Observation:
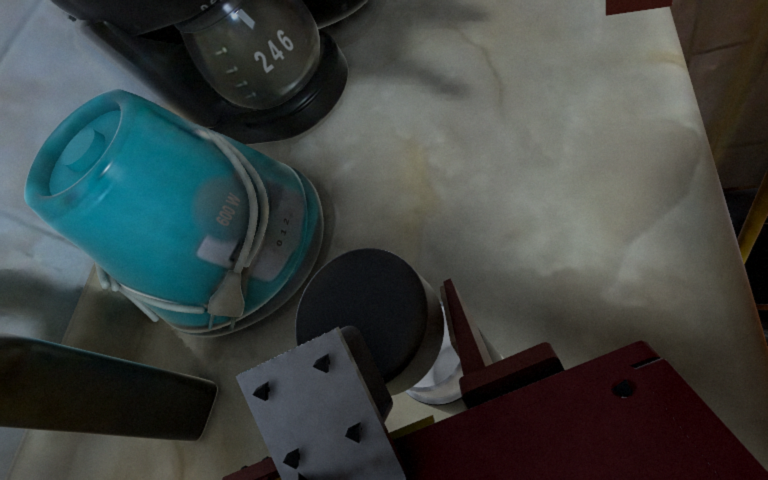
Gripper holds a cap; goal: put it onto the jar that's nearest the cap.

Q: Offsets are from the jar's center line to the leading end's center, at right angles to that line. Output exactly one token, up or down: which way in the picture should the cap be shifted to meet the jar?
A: up
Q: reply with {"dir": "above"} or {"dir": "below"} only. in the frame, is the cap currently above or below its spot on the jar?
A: {"dir": "below"}
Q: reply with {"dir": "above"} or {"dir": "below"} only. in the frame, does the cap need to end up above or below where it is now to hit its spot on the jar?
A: {"dir": "above"}
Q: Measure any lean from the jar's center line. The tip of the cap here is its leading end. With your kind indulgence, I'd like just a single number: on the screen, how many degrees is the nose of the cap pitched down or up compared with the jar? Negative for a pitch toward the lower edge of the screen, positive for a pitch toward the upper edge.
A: +3°
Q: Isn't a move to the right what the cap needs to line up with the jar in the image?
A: Yes
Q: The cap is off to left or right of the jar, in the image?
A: Left
